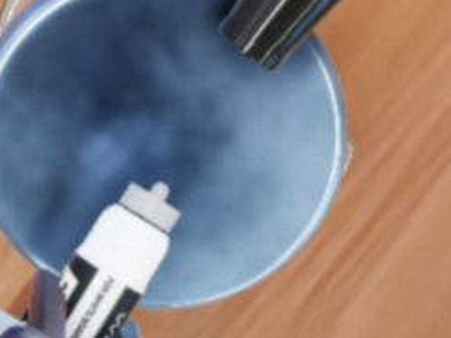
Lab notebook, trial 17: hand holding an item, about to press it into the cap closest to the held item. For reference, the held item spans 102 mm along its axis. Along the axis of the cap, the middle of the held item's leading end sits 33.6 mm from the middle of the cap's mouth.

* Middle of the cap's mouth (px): [246, 49]
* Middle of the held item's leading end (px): [164, 183]
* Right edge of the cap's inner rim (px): [272, 70]
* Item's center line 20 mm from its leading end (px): [116, 261]
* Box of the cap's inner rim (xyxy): [220, 29, 272, 70]
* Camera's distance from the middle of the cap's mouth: 18.7 cm
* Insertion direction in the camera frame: [0.60, -0.75, -0.30]
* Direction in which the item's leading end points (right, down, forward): [0.53, -0.84, 0.07]
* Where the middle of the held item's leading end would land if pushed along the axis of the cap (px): [260, 65]
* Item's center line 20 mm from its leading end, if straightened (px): [112, 248]

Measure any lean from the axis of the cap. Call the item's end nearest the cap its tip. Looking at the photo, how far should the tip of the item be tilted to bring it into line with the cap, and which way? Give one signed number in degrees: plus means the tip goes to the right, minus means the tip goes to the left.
7°

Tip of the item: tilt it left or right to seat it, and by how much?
Right by 7°

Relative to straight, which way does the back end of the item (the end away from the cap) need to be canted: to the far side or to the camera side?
Far side

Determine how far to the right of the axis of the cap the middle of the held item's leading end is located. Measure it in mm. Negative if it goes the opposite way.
4

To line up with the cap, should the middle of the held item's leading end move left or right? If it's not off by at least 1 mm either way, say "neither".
Left

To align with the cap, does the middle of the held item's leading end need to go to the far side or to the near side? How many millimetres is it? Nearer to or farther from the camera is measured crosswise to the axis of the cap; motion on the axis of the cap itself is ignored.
Hard to tell from this view: probably between 1 mm to the near side and 12 mm to the far side. A closer look or another angle would help.
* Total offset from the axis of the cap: 7 mm
